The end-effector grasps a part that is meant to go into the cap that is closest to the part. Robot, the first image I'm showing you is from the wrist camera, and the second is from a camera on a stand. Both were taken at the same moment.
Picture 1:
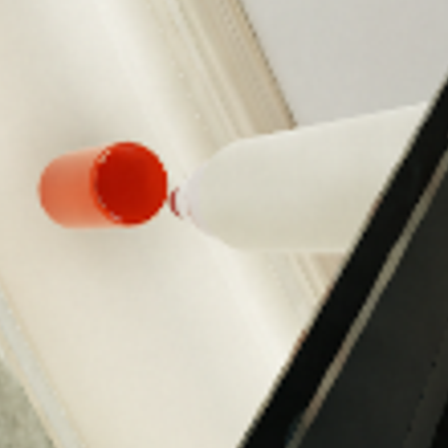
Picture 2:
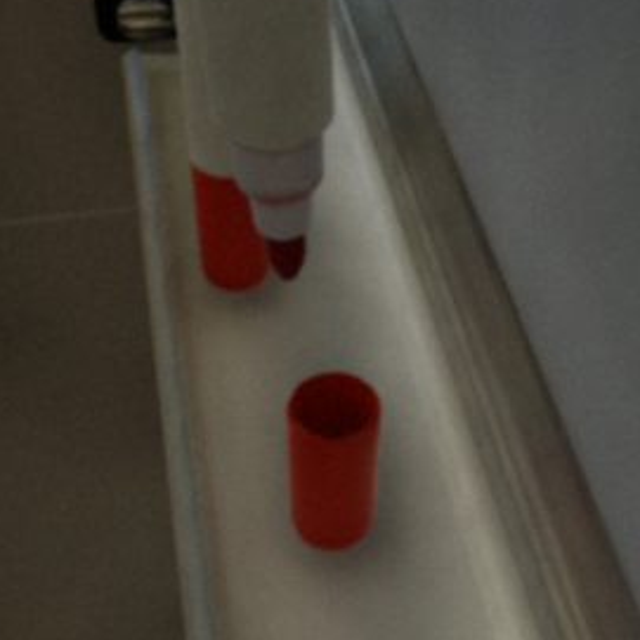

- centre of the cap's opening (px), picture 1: (130, 183)
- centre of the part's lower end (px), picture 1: (174, 202)
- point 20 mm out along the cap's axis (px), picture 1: (192, 176)
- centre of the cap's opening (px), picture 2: (333, 405)
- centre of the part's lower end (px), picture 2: (288, 277)
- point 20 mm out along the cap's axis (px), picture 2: (330, 280)
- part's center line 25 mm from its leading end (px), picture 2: (269, 69)
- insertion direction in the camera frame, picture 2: [-0.07, 0.74, 0.67]
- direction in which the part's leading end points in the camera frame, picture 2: [-0.04, 0.74, 0.67]
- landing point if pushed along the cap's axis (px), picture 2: (297, 421)
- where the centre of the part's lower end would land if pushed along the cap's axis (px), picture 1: (105, 208)
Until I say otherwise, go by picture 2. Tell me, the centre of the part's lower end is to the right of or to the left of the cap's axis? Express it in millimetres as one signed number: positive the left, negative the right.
4.1
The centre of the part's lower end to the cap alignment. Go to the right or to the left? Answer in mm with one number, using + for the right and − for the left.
4.1
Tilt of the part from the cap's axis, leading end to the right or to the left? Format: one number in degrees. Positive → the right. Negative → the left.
1
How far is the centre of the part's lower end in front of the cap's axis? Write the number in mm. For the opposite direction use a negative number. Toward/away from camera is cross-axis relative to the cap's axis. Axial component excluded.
1.9
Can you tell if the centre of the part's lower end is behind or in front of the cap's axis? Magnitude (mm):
in front, 1.9 mm
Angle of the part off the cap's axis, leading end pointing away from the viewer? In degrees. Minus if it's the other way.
0
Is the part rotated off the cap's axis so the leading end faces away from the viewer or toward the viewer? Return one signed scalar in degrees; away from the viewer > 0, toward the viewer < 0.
0
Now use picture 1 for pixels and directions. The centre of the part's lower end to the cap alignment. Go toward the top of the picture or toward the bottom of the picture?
up
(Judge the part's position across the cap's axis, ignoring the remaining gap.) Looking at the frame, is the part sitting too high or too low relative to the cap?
Too low
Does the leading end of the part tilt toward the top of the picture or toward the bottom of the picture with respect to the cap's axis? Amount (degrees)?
0 deg
